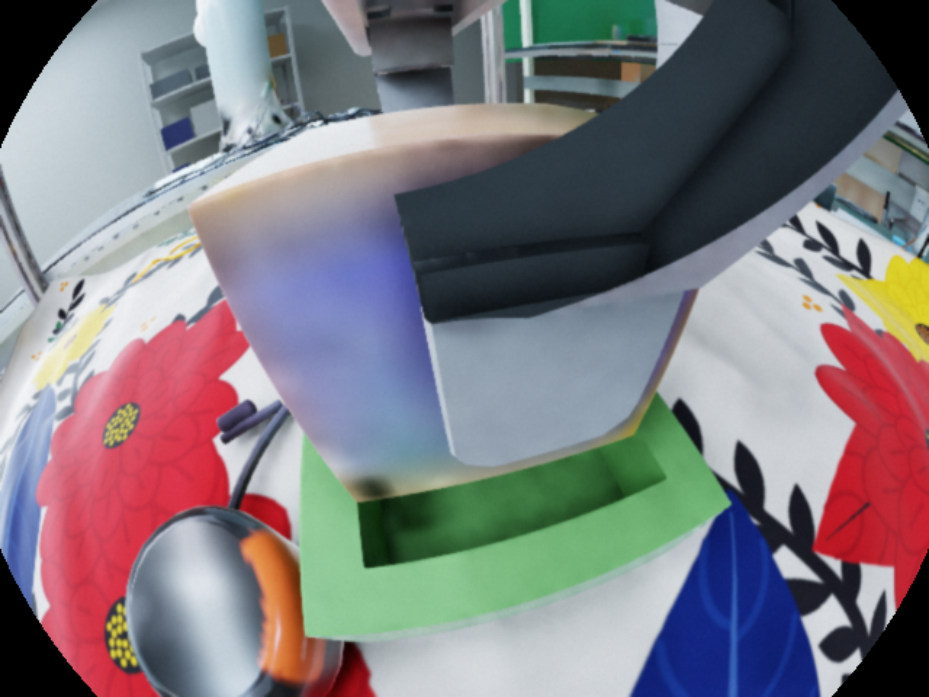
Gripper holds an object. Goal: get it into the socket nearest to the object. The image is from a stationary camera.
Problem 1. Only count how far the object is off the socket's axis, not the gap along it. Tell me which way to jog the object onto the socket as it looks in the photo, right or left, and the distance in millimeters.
Right, 3.0 millimeters

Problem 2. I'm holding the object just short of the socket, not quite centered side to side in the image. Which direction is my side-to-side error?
Leftward.

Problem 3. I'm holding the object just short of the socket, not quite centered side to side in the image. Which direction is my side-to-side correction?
Rightward.

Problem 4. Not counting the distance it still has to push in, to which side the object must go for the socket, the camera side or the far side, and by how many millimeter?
To the camera side, 9.6 mm.
